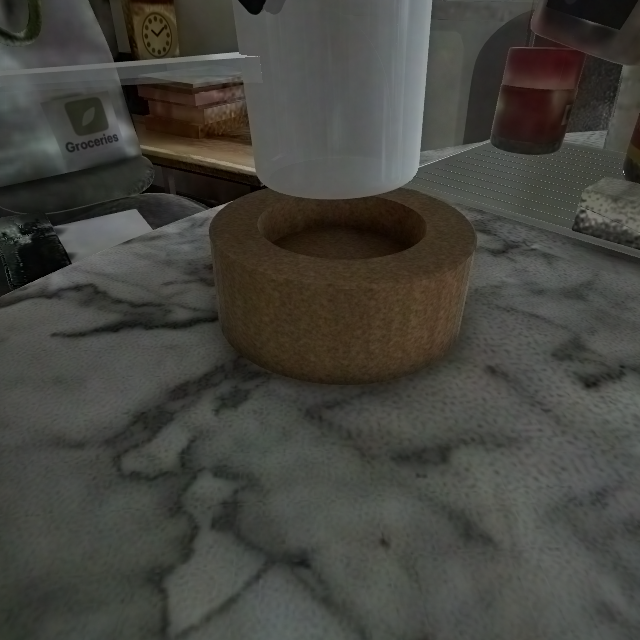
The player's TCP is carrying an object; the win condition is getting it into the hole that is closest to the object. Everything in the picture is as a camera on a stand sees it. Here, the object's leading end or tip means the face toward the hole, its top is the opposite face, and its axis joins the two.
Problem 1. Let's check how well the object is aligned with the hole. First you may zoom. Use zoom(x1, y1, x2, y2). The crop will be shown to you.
zoom(150, 0, 520, 370)
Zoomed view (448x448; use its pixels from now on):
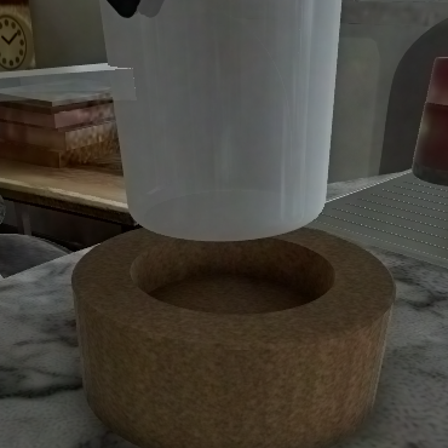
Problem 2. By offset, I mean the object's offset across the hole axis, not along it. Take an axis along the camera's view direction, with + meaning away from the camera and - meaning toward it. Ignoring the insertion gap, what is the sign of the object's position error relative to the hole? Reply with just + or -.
-
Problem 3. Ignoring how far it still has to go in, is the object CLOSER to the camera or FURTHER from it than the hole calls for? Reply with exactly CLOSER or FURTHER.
CLOSER
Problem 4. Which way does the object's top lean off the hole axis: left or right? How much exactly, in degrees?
left, 3°
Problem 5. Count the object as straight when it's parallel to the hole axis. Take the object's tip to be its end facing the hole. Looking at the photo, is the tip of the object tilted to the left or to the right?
To the right.
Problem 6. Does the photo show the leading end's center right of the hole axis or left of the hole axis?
left
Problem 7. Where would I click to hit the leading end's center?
(226, 213)
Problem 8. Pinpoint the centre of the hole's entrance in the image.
(232, 268)
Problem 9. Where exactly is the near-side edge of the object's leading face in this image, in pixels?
(224, 245)
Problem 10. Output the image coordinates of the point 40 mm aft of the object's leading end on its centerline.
(222, 9)
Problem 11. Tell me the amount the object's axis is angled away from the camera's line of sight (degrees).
73°
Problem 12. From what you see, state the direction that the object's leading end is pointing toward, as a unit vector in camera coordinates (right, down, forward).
[0.04, 0.84, 0.54]
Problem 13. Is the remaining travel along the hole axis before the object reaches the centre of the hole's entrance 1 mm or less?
no
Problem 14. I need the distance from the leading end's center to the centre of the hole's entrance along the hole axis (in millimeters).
14.7 mm
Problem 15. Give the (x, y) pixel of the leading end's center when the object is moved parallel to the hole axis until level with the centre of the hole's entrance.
(224, 272)
